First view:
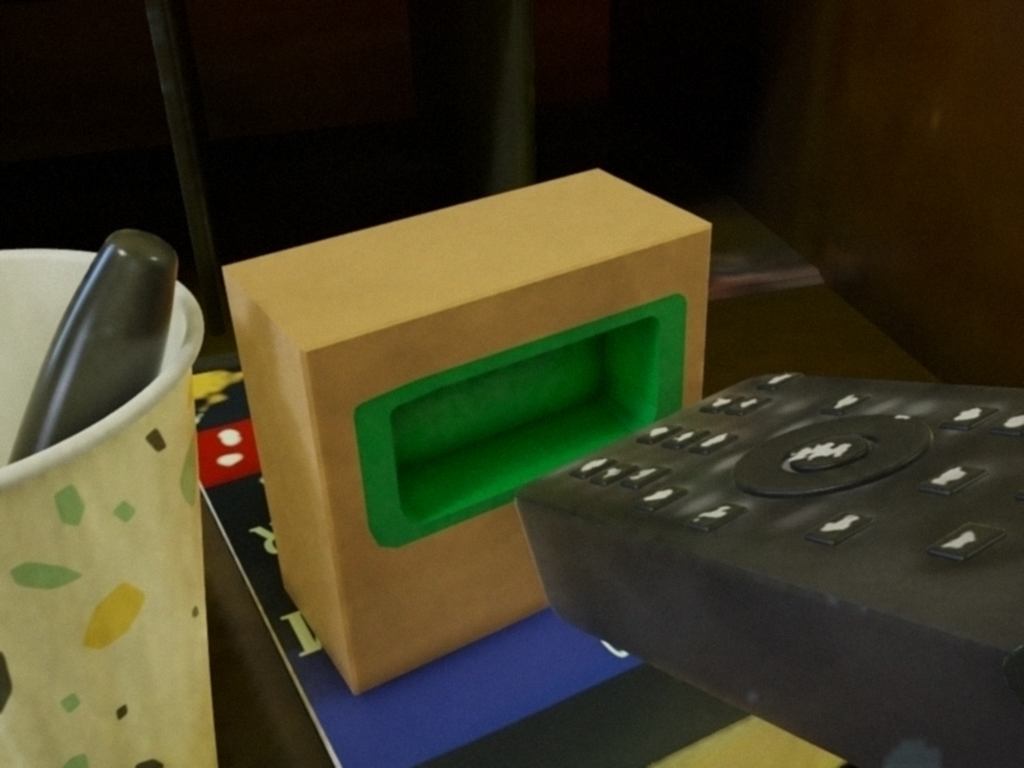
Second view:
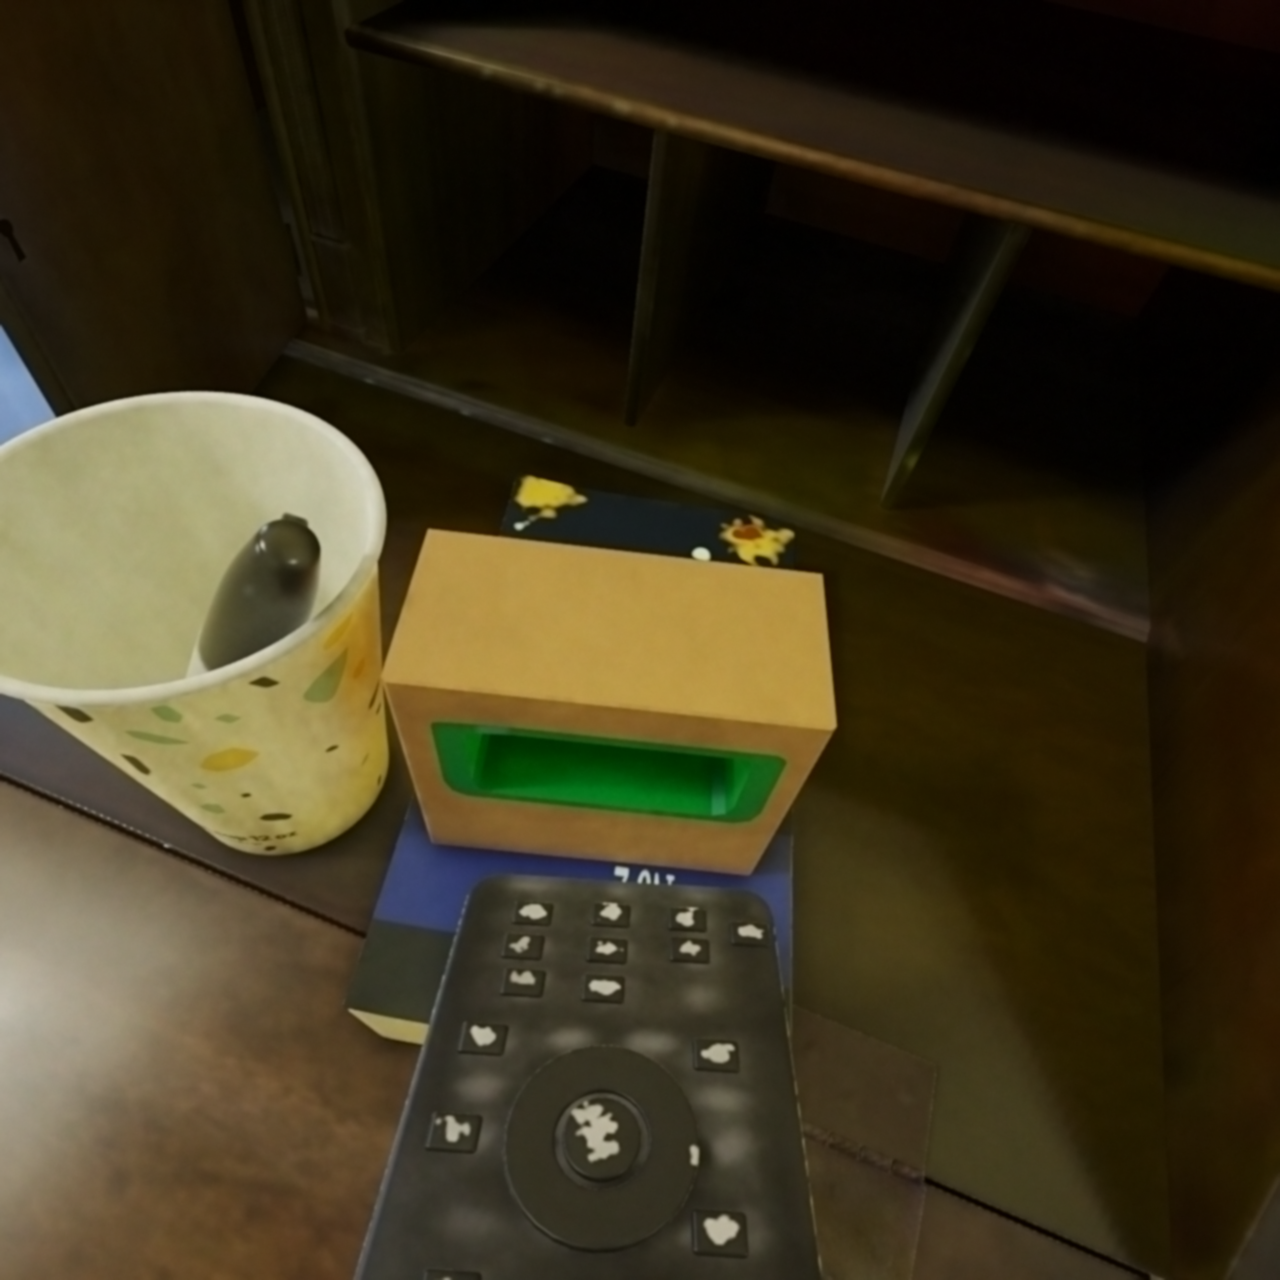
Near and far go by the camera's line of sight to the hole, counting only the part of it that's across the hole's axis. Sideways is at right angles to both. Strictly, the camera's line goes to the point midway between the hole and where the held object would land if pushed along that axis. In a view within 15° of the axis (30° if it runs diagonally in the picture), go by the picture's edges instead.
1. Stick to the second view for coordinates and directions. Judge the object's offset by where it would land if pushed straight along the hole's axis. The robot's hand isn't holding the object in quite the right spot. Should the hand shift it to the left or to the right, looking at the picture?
It should shift it to the left.

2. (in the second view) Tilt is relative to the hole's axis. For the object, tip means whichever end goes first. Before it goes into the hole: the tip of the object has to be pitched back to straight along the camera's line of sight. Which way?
Toward the lens

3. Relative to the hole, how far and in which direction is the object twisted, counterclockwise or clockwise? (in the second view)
It's twisted 4° counterclockwise.
